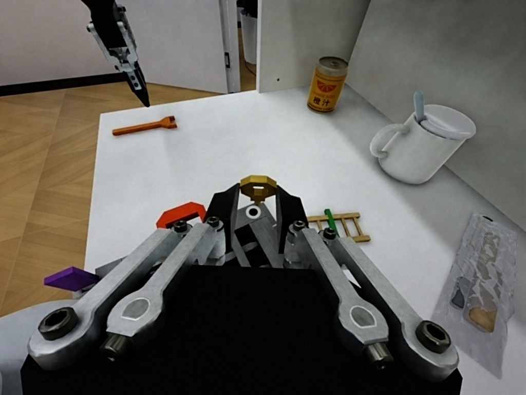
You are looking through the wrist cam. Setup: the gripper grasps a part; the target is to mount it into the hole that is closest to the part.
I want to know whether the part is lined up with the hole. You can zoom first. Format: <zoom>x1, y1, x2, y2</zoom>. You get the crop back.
<zoom>210, 160, 310, 260</zoom>
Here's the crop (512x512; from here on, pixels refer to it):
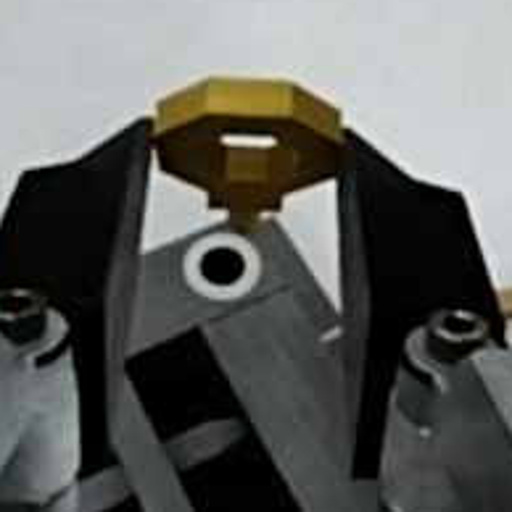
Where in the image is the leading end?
[244, 227]
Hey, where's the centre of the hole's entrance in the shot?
[222, 266]
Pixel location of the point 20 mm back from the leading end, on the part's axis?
[246, 178]
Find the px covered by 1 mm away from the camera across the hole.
4.3
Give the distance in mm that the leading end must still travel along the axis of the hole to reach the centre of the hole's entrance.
28.0 mm
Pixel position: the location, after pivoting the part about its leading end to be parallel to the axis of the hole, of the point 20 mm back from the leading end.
[247, 157]
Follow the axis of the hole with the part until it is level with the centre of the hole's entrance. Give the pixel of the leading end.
[240, 304]
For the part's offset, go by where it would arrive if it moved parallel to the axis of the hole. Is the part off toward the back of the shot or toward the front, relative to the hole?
Toward the front
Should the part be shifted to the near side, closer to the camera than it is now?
No
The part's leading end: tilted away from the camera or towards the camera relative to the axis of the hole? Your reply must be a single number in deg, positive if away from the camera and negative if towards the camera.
11
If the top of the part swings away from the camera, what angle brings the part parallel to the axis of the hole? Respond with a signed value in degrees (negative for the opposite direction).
11
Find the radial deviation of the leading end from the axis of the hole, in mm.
9.5
